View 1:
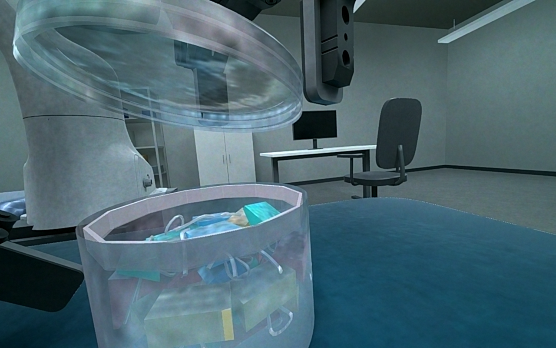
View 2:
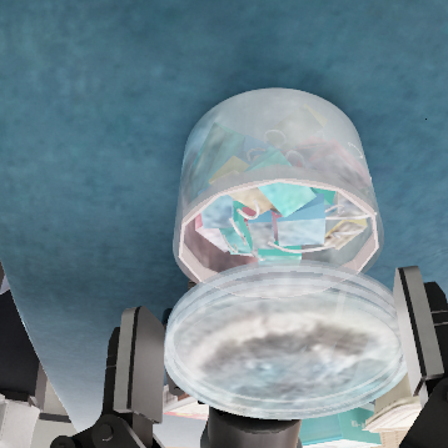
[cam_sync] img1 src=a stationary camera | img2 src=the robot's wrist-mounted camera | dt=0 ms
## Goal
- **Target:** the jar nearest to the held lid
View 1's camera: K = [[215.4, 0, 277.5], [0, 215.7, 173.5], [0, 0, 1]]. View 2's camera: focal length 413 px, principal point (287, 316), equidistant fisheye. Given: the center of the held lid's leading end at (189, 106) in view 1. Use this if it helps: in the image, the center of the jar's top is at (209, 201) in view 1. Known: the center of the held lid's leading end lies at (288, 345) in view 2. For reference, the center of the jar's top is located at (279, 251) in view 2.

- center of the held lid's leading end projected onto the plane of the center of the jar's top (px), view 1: (201, 204)
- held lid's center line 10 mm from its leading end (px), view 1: (191, 85)
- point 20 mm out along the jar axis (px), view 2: (281, 288)
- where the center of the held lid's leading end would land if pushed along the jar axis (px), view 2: (282, 255)
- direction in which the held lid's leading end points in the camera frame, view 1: [-0.07, 1.00, -0.03]
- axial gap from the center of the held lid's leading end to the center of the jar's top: 45.2 mm
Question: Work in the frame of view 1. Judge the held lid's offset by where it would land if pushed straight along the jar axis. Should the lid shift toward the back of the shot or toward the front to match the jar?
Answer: Toward the back
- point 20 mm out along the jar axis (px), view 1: (204, 161)
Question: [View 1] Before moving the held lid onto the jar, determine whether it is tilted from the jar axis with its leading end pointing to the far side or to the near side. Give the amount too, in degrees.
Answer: near side, 5.9°
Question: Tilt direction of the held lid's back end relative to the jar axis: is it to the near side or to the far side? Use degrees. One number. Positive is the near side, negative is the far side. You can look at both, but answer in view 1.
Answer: -5.9
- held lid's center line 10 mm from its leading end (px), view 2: (288, 366)
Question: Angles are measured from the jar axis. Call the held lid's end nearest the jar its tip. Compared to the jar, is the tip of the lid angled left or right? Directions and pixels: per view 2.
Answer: Right.
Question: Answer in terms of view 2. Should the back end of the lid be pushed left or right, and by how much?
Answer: Right, 2.3°
